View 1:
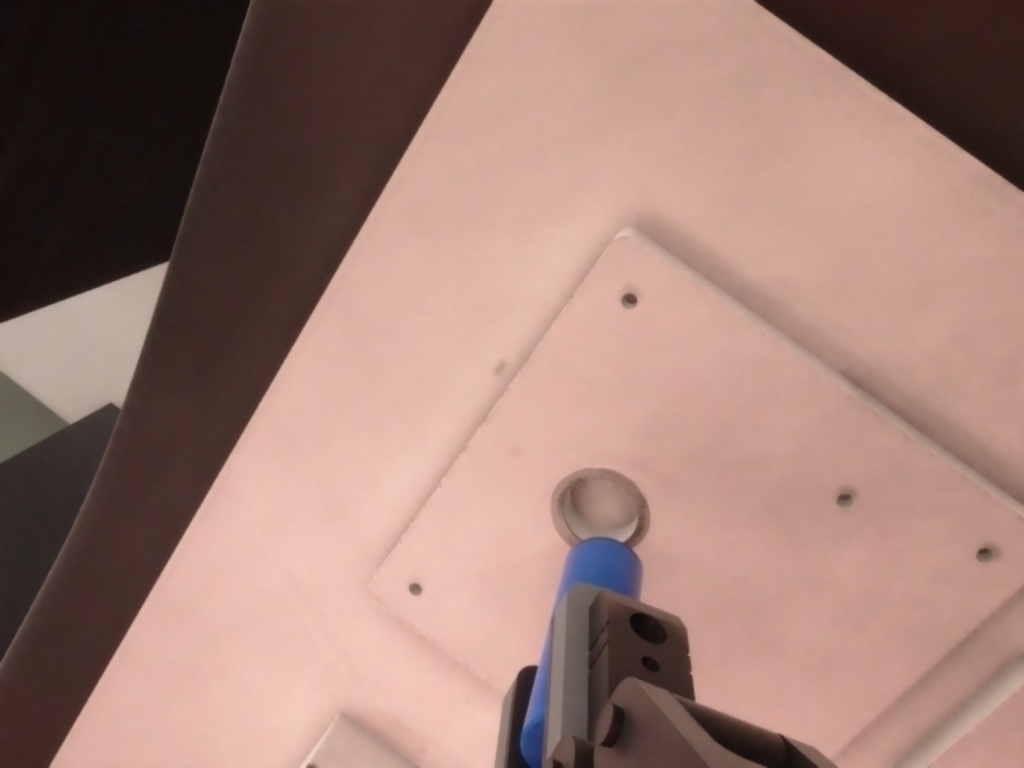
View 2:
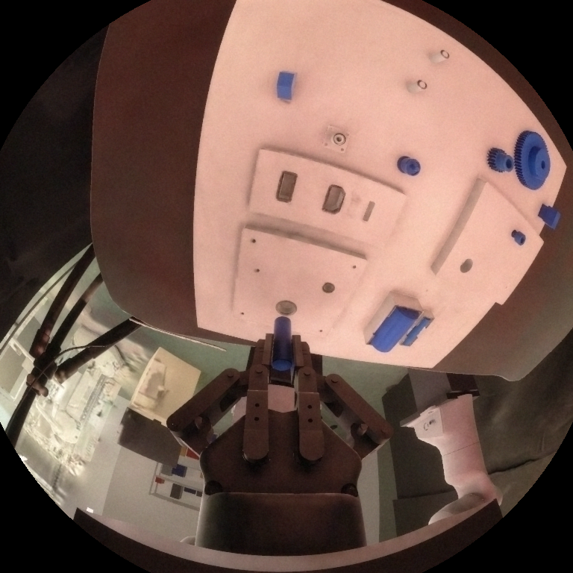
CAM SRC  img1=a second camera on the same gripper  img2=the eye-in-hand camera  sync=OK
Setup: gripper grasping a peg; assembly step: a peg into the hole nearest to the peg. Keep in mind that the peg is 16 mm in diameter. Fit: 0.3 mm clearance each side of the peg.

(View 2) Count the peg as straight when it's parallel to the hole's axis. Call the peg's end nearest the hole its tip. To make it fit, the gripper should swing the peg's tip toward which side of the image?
Right

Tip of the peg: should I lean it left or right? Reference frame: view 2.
Right.

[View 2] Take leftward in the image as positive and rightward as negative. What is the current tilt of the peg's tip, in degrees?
4°

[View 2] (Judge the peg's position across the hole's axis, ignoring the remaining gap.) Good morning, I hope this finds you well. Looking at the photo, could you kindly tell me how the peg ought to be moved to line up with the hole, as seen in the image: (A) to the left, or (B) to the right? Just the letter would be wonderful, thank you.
B

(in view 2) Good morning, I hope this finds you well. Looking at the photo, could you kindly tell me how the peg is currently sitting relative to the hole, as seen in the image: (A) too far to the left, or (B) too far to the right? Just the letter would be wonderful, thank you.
A

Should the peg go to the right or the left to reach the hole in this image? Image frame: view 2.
The right

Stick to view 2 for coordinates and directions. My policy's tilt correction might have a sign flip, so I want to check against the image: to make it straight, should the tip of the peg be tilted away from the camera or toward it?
The tip should be tilted toward the camera.

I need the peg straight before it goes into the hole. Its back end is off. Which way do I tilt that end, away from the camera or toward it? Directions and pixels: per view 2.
Away from the camera.

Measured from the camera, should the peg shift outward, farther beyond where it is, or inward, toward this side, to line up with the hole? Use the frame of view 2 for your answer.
Outward
